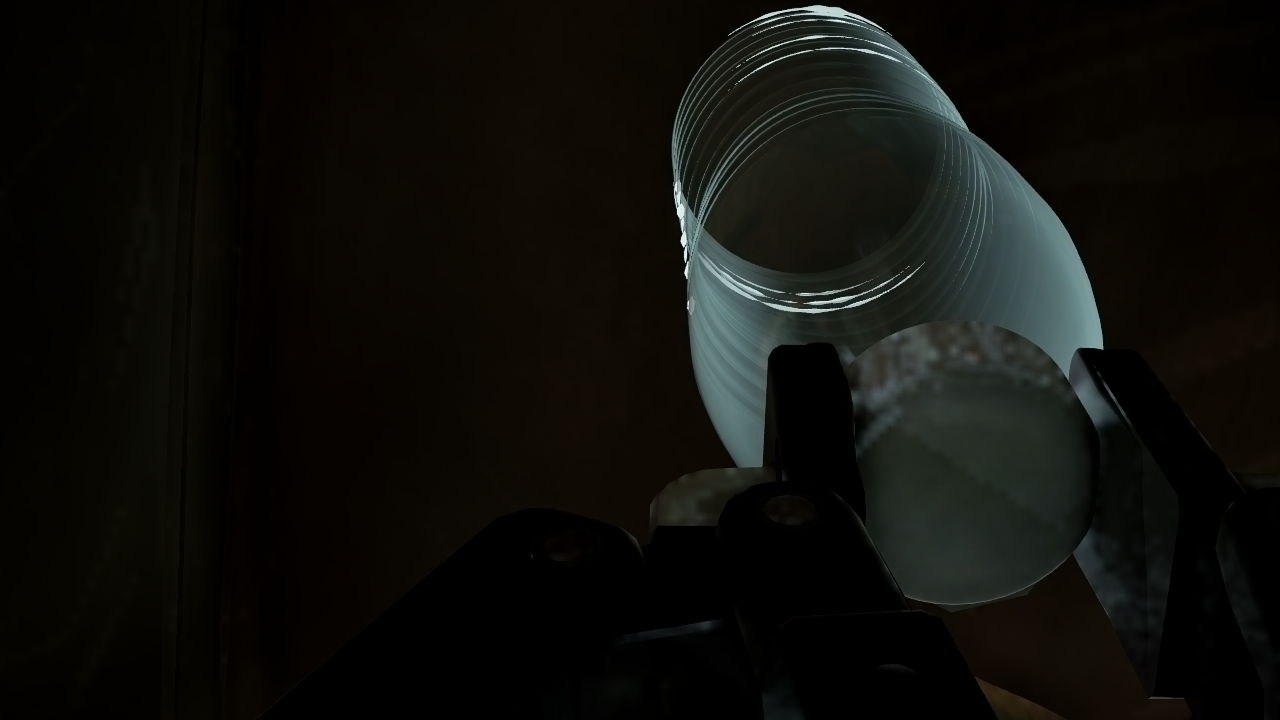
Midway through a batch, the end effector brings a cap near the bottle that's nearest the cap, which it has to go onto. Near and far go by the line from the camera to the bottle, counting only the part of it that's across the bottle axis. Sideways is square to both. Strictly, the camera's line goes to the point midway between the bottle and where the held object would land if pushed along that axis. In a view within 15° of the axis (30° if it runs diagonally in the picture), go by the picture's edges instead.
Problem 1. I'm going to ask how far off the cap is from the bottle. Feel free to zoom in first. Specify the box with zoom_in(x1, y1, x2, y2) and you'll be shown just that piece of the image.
zoom_in(610, 80, 1250, 720)
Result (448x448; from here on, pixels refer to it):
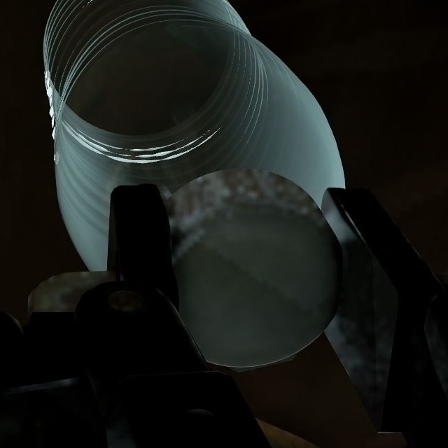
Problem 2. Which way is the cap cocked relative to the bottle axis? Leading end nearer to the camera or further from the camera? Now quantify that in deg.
Nearer, 1°
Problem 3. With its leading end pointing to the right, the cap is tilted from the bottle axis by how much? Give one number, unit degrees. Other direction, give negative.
+1
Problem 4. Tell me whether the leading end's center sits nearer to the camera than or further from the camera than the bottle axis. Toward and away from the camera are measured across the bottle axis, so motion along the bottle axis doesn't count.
Nearer
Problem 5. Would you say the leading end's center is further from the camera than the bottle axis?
No
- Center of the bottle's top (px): (253, 311)
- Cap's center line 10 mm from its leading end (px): (246, 282)
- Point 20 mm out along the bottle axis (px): (279, 373)
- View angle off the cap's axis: 29°
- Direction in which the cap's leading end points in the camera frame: [0.02, -0.40, 0.91]
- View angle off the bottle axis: 31°
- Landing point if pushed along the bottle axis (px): (227, 234)
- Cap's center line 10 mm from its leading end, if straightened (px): (247, 280)
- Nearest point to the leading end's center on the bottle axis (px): (262, 331)
